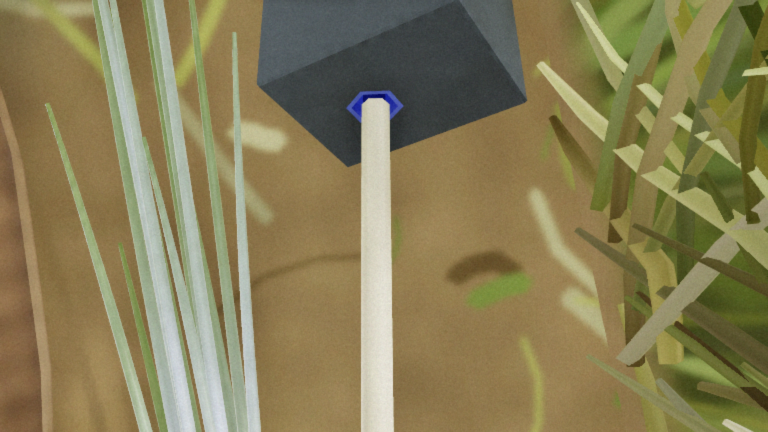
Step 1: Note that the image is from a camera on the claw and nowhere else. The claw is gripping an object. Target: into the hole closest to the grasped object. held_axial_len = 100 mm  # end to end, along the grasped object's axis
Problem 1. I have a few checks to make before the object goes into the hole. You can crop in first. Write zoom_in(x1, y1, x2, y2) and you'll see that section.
zoom_in(200, 0, 480, 280)
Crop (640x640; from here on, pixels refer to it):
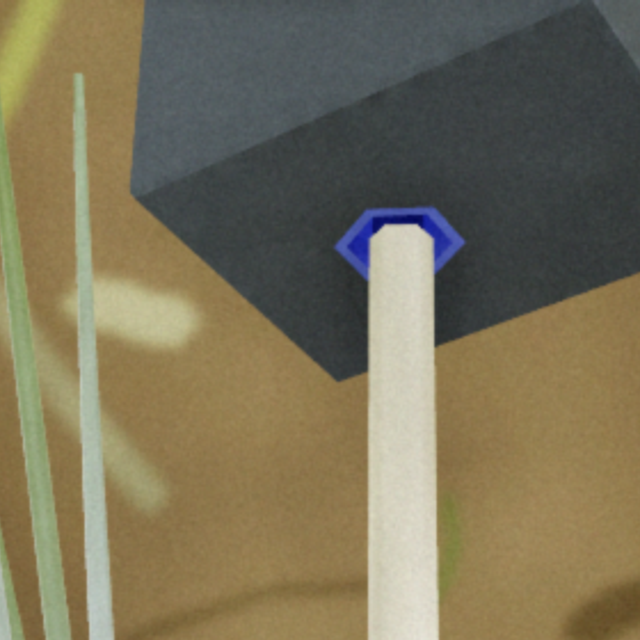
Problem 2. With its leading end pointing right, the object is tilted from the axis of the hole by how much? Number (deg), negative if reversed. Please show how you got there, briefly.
Leading end at [401, 238]
20 mm back along its center line: [402, 483]
If it were straight, that would be at [405, 461]
The difference has a component of 3.9 px left
At about 14.14 px/mm, that's 3.9 / 14.14 = 0.3 mm
Its rear end leans asin(0.3 / 20) = 1° that way, so its leading end points right
Final answer: 1
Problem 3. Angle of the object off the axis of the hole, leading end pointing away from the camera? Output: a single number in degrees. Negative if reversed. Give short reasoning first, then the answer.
If it were straight, the object would be seen about 50° from end-on
It's seen about 60° from end-on
Its rear end leans 60 - 50 = 10° away from the camera, so its leading end points toward the camera
Final answer: -10
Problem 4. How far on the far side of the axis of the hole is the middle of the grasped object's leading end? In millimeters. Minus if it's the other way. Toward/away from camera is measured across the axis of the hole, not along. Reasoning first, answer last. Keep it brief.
Leading end at [401, 238], hole at [399, 244]
Gap along the axis ≈ 3.3 mm
Pushed straight in, it lands at [400, 205]
Its miss has a component of 39.3 px toward the camera
Scale that way ≈ 8.37 px/mm
Offset = 39.3 / 8.37 = 4.7 mm
Final answer: -4.7
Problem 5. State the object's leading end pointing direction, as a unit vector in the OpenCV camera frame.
[-0.01, -0.93, 0.37]
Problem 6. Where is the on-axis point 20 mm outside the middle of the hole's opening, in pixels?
[404, 458]
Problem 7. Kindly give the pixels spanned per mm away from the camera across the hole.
8.1
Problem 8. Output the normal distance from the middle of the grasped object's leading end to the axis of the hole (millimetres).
4.7
